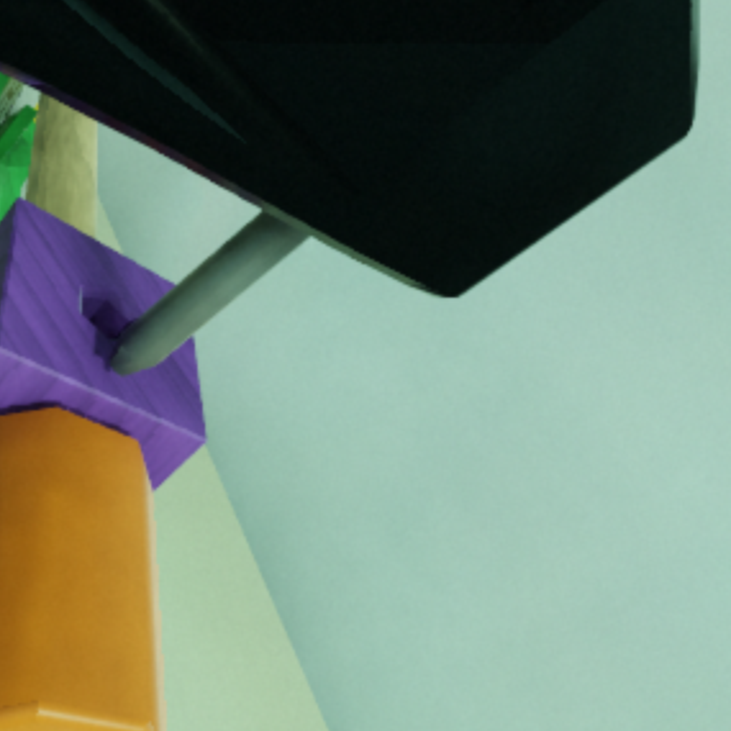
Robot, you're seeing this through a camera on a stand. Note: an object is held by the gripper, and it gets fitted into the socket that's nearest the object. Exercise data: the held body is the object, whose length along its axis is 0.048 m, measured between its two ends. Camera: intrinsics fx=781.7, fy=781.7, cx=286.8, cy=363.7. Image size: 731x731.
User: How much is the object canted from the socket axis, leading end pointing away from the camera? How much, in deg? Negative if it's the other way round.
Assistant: -4

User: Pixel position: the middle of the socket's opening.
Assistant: (110, 313)

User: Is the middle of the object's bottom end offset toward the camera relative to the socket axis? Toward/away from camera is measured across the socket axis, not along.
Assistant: Yes

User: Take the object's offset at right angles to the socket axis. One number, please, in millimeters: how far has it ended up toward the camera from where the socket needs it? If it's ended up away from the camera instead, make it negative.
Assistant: +7.6 mm

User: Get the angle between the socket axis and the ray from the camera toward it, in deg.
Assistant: 59°

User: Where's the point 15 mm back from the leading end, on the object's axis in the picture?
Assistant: (234, 267)

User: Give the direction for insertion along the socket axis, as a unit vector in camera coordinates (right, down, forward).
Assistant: [-0.66, 0.62, 0.43]

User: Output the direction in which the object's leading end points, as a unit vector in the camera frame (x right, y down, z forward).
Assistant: [-0.75, 0.57, 0.34]

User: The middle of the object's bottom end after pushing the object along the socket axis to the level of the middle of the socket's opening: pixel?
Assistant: (112, 372)

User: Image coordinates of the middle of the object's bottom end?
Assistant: (116, 368)
